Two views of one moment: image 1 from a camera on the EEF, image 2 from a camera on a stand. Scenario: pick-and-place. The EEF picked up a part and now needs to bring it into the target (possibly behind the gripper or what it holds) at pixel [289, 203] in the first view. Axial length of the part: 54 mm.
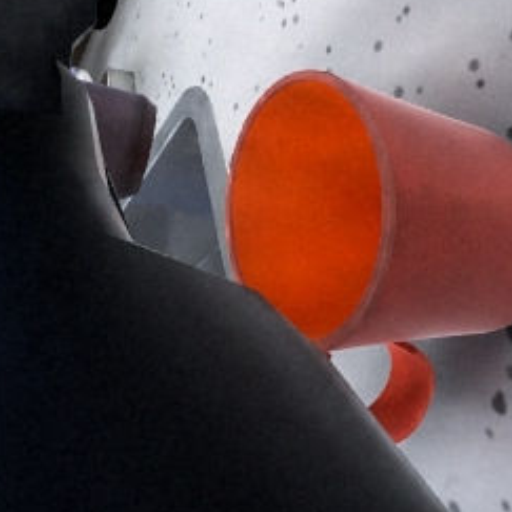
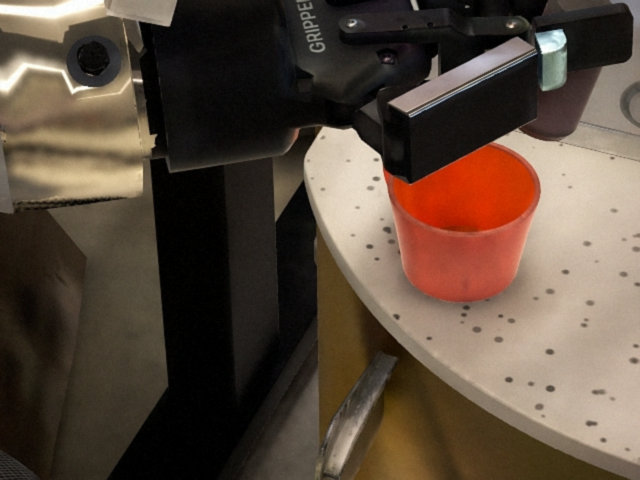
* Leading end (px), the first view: (145, 150)
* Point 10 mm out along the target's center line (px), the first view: (245, 197)
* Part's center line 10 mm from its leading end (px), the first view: (107, 141)
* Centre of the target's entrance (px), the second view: (464, 184)
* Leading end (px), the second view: (539, 121)
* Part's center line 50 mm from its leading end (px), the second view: (583, 14)
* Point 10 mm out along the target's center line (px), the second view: (465, 164)
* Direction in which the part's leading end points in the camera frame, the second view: [-0.27, 0.75, 0.60]
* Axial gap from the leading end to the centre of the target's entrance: 23 mm
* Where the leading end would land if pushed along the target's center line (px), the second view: (535, 168)
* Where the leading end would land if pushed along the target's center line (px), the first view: (228, 161)
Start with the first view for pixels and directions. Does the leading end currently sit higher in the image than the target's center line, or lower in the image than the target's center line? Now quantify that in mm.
Higher, 8 mm
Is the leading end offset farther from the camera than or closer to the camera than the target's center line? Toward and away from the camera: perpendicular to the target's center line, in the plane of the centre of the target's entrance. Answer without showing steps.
Farther
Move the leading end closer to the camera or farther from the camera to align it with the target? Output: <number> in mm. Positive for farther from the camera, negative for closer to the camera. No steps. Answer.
-28
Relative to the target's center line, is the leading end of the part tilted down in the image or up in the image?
Down
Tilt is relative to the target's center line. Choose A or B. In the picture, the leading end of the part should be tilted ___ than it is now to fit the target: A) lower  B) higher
B
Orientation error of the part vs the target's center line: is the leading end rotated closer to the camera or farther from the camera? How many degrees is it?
Closer, 14°
